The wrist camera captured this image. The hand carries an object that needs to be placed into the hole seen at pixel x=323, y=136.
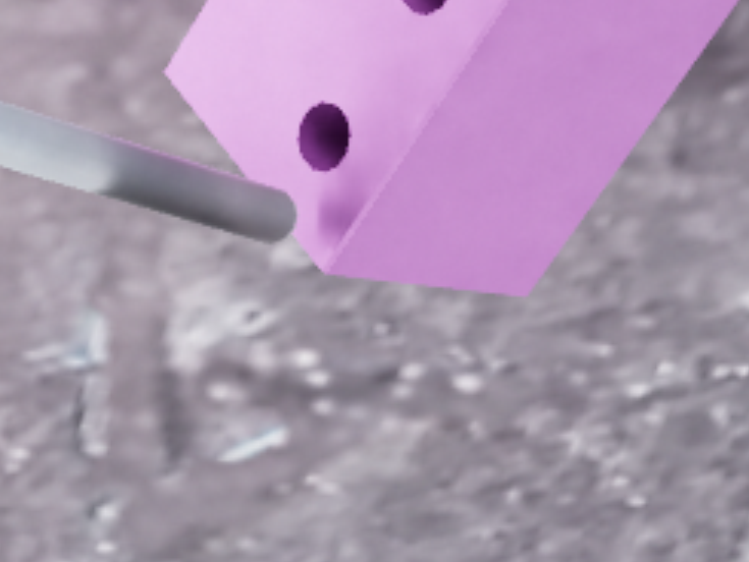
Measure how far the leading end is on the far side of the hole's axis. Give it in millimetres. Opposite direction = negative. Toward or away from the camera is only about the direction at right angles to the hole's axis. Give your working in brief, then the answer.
Leading end at (283, 219), hole at (323, 136)
Gap along the axis ≈ 5.3 mm
Pushed straight in, it lands at (326, 225)
Its miss has a component of 13.8 px towards the camera
Scale that way ≈ 7.69 px/mm
Offset = 13.8 / 7.69 = 1.8 mm
So: -1.8
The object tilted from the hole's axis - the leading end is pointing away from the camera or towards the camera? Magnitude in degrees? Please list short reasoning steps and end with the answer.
If it were straight, the object would be seen about 47° from end-on
It's seen about 46° from end-on
Its back end leans 47 - 46 = 1° towards the camera, so its leading end points away from the camera
So: Away, 1°
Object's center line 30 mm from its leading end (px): (38, 143)
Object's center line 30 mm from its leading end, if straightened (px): (28, 187)
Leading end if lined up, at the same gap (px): (281, 130)
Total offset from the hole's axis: 8.4 mm
